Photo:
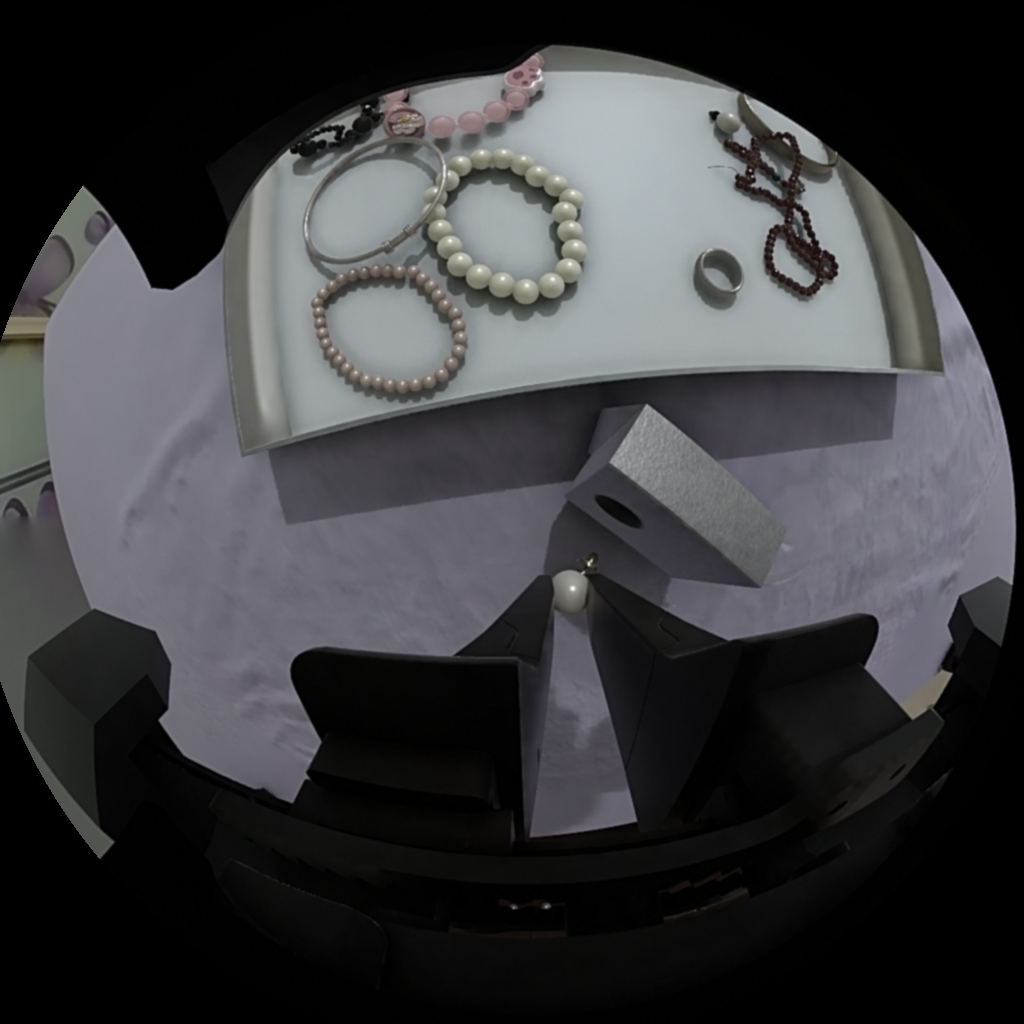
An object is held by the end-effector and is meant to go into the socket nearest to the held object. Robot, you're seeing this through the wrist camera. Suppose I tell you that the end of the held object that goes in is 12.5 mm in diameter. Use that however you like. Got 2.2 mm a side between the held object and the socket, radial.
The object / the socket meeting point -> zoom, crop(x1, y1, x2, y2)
crop(510, 450, 690, 630)
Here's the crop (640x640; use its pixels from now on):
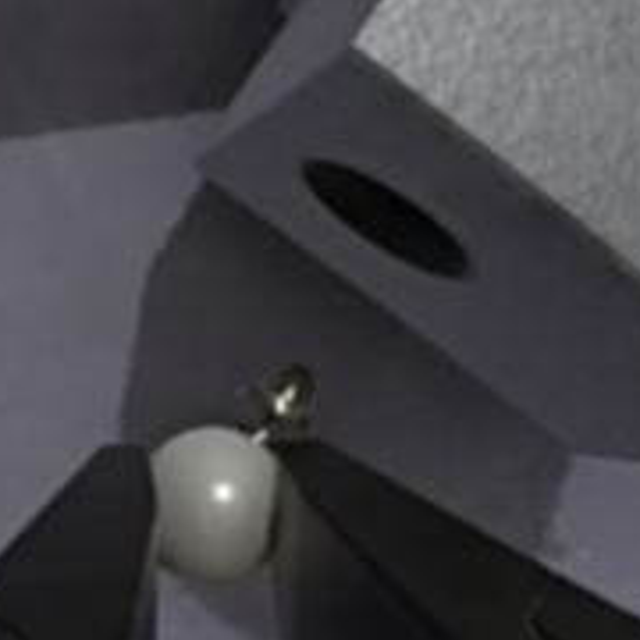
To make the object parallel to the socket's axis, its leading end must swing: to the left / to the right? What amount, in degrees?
0°
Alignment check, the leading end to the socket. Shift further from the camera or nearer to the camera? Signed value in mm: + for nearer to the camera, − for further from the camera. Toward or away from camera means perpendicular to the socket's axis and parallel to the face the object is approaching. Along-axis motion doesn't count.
+1
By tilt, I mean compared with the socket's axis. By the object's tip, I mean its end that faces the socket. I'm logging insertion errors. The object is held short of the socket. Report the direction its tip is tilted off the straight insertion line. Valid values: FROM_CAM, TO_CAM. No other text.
FROM_CAM
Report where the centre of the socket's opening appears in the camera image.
[385, 220]
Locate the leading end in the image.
[304, 368]
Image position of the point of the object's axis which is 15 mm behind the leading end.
[205, 516]
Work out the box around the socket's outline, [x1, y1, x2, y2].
[302, 160, 470, 277]
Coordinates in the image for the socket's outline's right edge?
[468, 275]
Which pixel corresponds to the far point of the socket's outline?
[371, 242]
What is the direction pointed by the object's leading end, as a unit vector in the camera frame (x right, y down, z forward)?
[0.58, -0.78, 0.22]
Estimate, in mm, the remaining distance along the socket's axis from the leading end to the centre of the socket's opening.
14 mm
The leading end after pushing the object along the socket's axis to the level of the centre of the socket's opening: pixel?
[393, 231]
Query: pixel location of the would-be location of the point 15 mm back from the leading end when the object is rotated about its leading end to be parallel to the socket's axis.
[203, 516]
